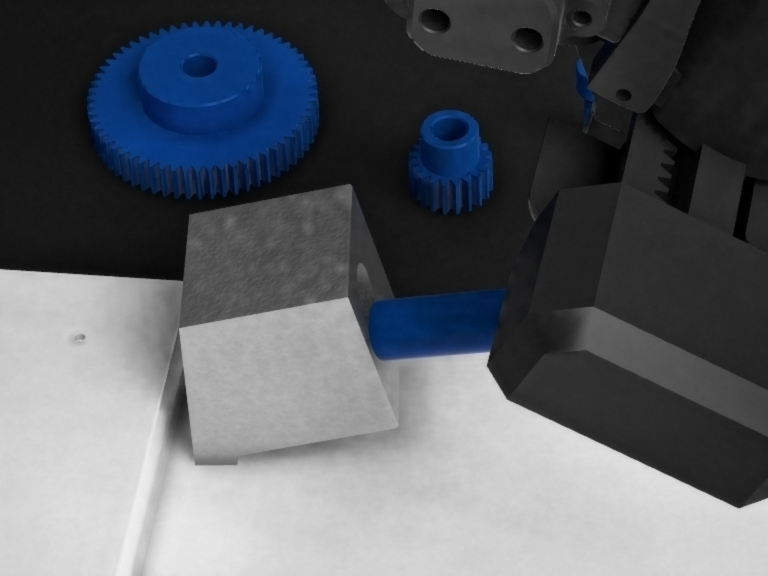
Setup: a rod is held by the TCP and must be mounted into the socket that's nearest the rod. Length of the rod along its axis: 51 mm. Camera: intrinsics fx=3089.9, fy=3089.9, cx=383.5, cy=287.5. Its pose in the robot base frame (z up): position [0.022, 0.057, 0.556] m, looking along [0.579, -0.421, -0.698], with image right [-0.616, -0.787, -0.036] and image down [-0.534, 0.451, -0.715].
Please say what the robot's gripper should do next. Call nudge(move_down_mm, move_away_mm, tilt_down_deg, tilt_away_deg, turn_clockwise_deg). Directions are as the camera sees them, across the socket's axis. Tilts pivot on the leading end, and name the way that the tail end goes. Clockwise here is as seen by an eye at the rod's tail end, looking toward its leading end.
nudge(-7.7, 1.8, -5, 11, 0)

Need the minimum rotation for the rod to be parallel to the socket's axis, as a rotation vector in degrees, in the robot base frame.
[5, 0, 11]

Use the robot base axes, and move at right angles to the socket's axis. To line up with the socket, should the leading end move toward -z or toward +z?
+z

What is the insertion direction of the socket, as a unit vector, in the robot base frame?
[0.61, 0.76, -0.23]

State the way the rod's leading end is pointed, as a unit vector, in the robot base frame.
[0.74, 0.60, -0.29]

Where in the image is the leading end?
(378,330)

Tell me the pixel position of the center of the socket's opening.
(367,299)

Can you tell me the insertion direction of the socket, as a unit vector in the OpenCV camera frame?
[-0.96, 0.18, 0.20]

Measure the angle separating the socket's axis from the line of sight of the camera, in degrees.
78 degrees

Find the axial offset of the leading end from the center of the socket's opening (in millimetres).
1.6 mm

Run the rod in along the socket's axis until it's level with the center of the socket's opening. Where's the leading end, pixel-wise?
(371,332)

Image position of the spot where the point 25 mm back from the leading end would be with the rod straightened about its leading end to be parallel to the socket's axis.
(481,312)
